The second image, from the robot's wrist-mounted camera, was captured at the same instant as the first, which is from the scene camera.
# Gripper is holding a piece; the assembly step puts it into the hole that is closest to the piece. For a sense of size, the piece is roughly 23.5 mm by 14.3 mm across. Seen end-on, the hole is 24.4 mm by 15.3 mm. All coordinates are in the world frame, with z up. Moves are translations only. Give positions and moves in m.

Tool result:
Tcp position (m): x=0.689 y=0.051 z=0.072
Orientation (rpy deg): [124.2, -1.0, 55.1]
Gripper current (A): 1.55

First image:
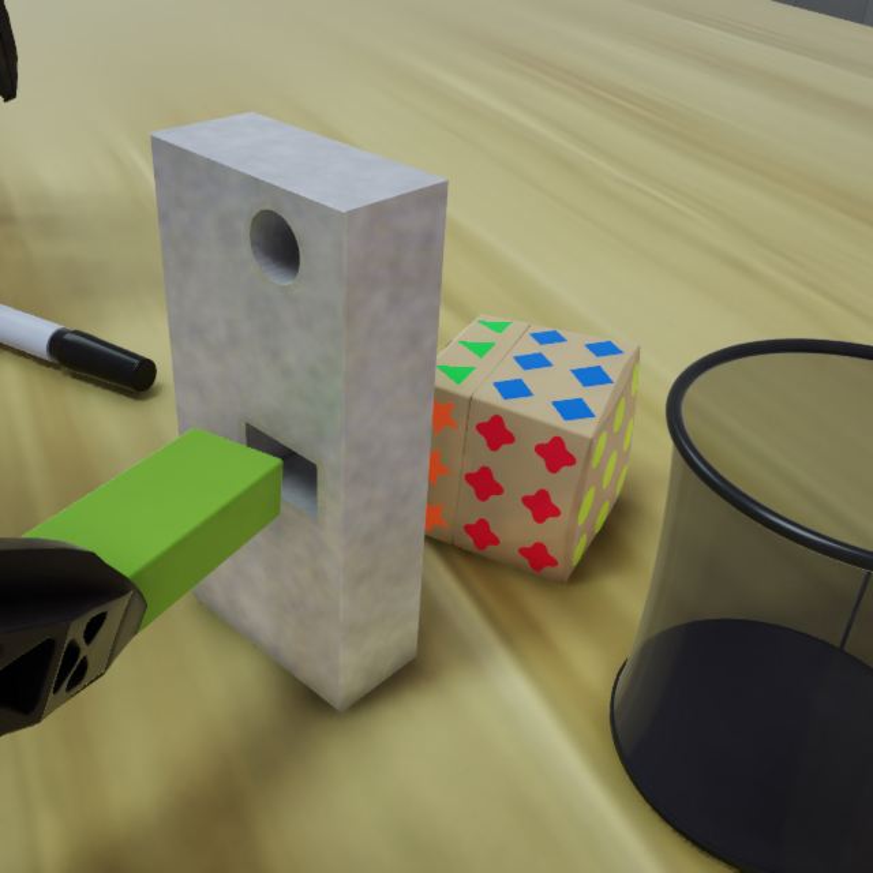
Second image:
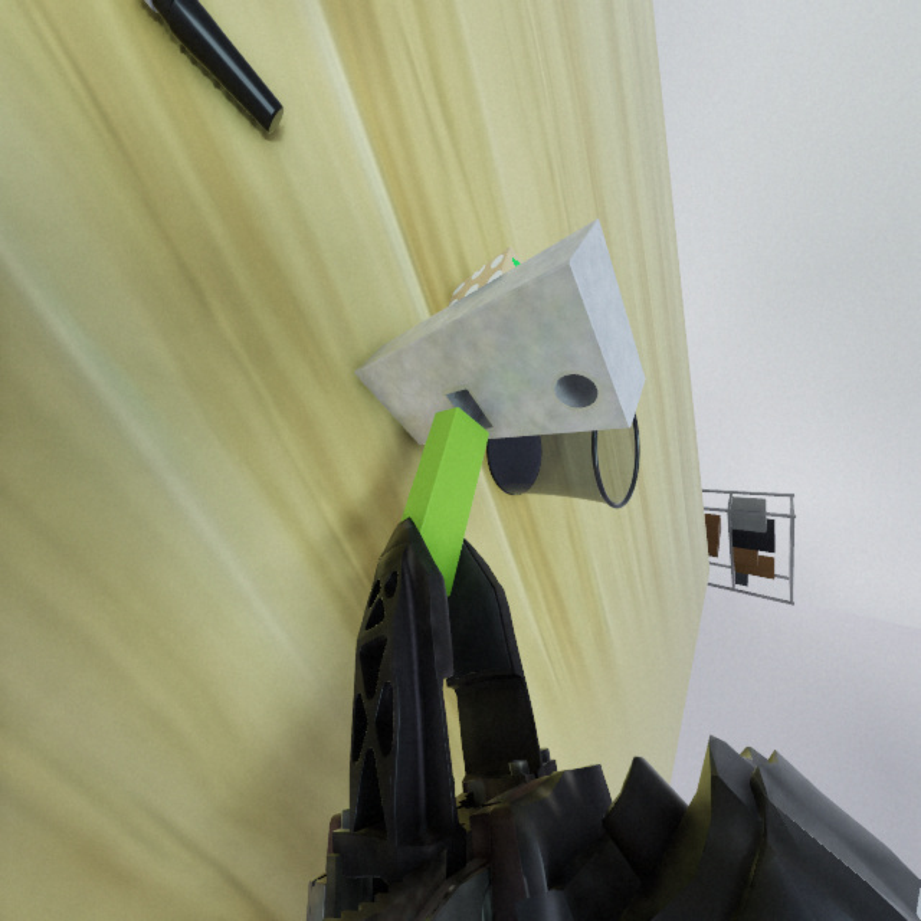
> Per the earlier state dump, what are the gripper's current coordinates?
x=0.689 y=0.051 z=0.072
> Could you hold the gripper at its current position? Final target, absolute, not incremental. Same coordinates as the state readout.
x=0.689 y=0.051 z=0.072
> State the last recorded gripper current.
1.55 A
